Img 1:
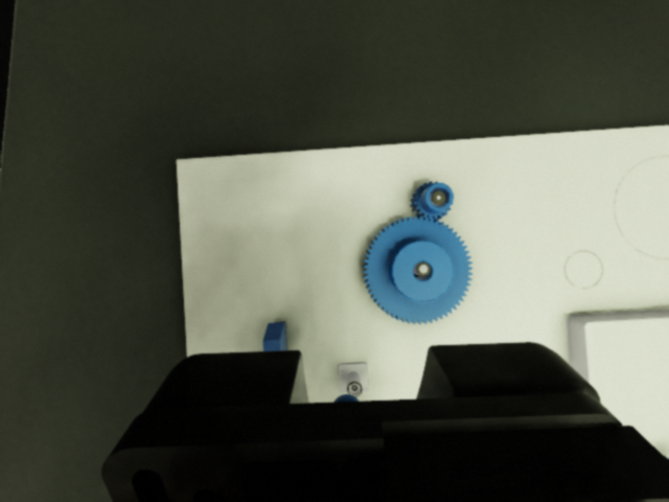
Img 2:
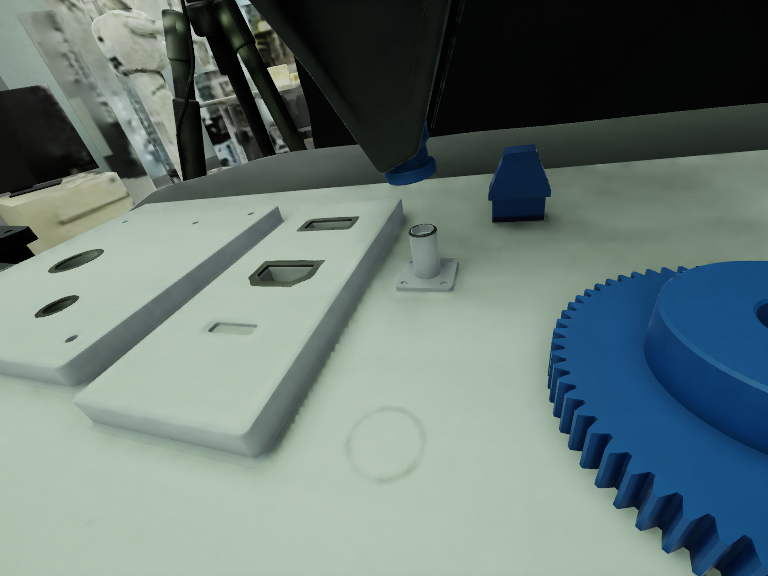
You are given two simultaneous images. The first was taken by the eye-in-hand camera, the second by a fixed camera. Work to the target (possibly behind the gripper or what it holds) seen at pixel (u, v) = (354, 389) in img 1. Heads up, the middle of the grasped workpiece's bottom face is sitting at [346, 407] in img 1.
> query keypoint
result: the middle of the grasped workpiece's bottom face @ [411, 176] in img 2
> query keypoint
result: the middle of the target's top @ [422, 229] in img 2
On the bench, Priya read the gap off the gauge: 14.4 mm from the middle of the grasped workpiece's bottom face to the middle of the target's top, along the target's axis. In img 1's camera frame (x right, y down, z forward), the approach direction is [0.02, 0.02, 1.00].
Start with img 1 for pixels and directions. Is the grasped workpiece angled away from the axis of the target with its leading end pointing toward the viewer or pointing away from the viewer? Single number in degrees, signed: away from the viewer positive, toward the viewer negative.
-4
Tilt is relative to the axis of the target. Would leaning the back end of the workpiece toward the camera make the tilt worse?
No
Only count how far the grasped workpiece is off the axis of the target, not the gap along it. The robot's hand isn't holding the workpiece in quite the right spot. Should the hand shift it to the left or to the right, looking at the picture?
It should shift it to the right.
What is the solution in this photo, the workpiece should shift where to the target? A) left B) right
B
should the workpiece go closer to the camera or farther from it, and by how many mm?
closer to the camera, 2.4 mm
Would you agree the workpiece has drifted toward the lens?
No
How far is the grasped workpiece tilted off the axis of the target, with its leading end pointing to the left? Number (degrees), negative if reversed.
1
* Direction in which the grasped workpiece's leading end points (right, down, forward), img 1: [-0.01, -0.05, 1.00]
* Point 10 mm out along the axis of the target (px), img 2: [418, 196]
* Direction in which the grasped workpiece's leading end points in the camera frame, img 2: [0.25, 0.81, 0.54]
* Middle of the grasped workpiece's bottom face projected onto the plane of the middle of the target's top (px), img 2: [417, 222]
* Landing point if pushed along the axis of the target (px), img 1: [346, 394]
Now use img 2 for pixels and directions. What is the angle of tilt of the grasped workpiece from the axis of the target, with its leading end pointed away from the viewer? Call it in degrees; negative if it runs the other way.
0
